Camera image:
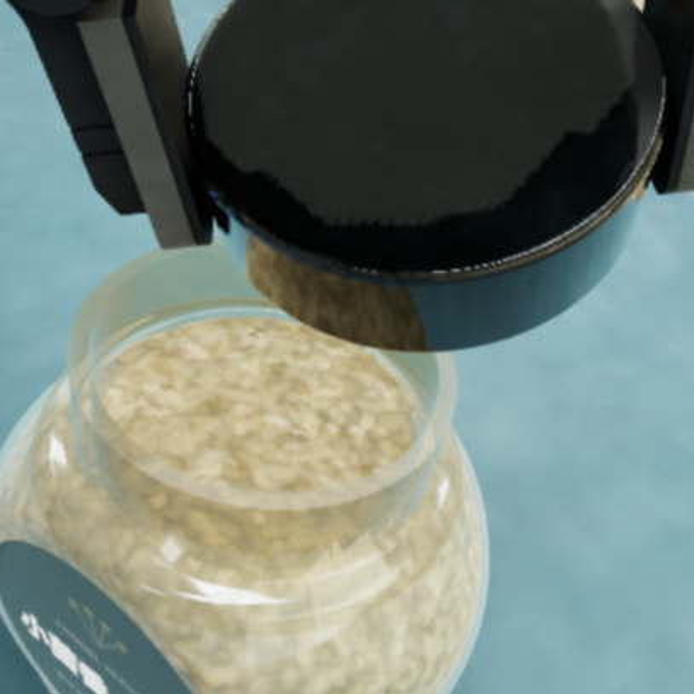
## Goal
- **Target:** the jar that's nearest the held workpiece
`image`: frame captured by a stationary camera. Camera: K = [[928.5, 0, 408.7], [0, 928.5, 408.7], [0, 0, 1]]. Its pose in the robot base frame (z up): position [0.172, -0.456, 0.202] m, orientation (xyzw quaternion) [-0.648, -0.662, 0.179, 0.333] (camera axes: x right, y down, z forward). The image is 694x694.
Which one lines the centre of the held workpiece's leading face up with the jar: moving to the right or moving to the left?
left
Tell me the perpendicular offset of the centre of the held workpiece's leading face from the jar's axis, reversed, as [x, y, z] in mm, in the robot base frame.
[16.5, -20.4, 0.0]
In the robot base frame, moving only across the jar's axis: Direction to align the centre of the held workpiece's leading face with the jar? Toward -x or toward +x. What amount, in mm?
16 mm +x
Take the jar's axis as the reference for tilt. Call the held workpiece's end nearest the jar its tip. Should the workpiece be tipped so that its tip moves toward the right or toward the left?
Its tip should move toward the left.
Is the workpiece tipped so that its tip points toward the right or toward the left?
Its tip points toward the right.
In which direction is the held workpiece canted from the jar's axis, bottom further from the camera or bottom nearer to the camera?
further
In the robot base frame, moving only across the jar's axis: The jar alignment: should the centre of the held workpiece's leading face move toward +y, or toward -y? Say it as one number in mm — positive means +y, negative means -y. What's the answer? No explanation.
-20
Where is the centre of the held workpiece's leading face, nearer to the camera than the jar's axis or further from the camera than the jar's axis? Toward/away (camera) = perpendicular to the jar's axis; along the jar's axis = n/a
further
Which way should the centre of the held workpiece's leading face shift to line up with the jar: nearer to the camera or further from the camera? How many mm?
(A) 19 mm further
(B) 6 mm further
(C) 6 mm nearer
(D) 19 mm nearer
D
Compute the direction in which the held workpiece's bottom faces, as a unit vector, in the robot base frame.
[-0.28, 0.25, -0.92]
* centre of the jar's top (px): (271, 353)
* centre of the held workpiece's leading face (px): (426, 167)
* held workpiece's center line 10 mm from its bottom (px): (424, 121)
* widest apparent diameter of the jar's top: 390 px
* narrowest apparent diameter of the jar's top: 270 px
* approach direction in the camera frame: [-0.21, 0.67, 0.71]
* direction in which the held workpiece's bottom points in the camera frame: [0.04, 0.43, 0.90]
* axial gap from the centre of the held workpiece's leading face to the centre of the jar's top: 27 mm
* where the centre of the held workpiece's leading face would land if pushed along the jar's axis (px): (391, 300)
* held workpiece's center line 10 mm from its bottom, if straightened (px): (441, 109)
